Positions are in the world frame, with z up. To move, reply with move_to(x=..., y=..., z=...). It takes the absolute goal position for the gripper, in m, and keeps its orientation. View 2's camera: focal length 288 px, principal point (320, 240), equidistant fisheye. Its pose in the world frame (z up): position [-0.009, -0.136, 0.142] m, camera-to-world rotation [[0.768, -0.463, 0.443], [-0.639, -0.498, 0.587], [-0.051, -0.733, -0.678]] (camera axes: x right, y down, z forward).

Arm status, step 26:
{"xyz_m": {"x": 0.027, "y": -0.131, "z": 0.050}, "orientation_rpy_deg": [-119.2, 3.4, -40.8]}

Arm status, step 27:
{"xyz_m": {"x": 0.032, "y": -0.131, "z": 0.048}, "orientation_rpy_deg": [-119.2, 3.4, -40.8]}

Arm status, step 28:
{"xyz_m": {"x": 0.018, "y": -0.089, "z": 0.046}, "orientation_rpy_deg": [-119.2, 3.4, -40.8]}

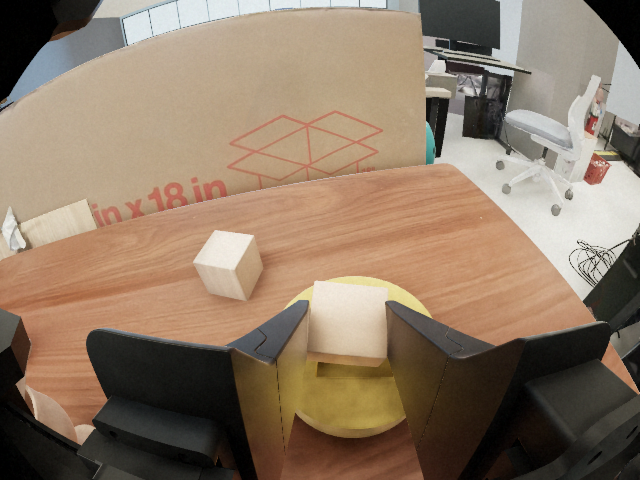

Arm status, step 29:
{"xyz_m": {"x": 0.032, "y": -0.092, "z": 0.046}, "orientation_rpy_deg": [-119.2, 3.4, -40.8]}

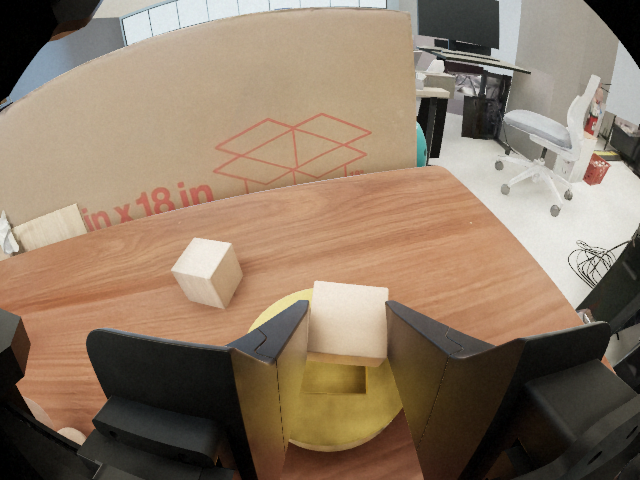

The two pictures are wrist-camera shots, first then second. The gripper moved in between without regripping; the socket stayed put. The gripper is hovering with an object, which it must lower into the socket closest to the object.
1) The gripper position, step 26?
{"x": 0.027, "y": -0.131, "z": 0.050}
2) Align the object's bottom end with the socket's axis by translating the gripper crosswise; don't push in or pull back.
move_to(x=0.021, y=-0.092, z=0.046)
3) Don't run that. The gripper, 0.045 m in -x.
move_to(x=-0.013, y=-0.092, z=0.046)
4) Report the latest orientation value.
[-119.2, 3.4, -40.8]
